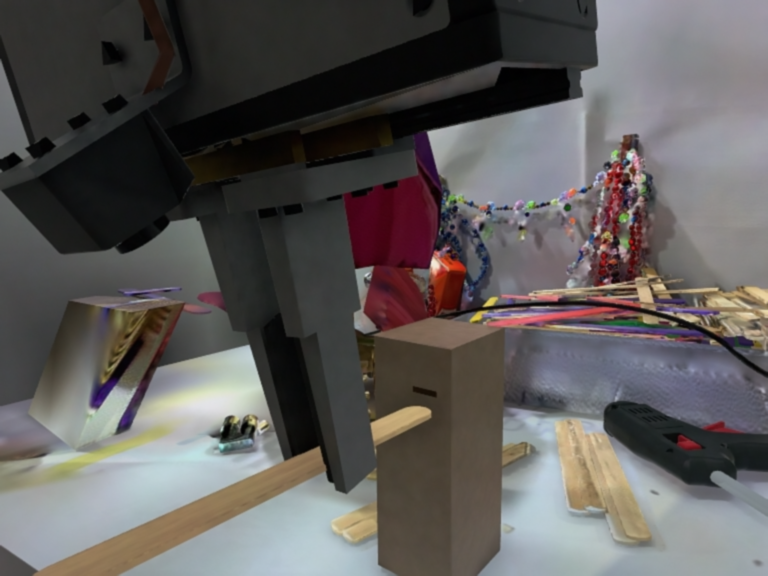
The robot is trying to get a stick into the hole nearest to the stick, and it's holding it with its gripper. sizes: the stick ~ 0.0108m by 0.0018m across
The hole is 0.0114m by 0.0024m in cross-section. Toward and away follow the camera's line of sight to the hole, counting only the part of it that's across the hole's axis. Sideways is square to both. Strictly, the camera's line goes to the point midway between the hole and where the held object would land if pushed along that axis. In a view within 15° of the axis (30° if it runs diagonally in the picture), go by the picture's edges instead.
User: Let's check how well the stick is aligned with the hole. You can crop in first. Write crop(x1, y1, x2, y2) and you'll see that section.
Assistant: crop(370, 300, 550, 480)
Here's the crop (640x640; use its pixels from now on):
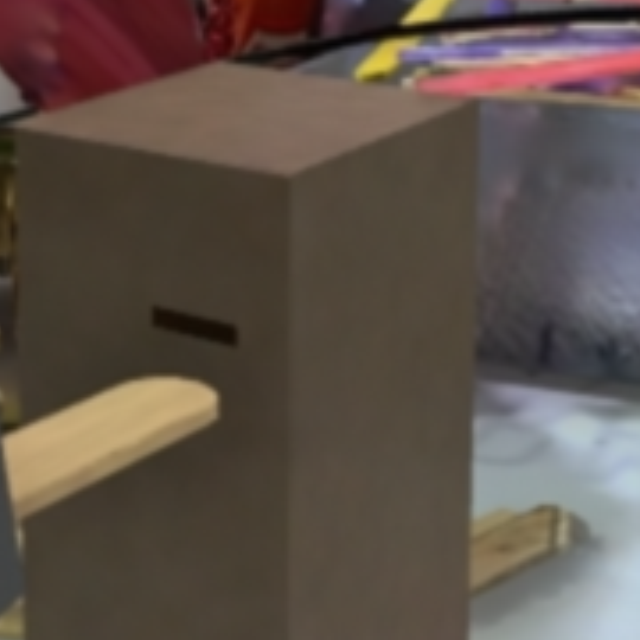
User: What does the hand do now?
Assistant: Shift the stick 0.006 m up in the image and 0.009 m farther from the camera. Then guide it straight in.
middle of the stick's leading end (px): (194, 388)
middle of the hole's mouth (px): (193, 326)
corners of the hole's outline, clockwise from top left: (151, 305), (237, 326), (237, 347), (151, 326)
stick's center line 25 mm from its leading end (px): (37, 462)
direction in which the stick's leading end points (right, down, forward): [0.63, -0.09, 0.77]
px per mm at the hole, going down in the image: 9.2
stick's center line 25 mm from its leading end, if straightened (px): (36, 472)
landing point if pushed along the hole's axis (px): (278, 344)
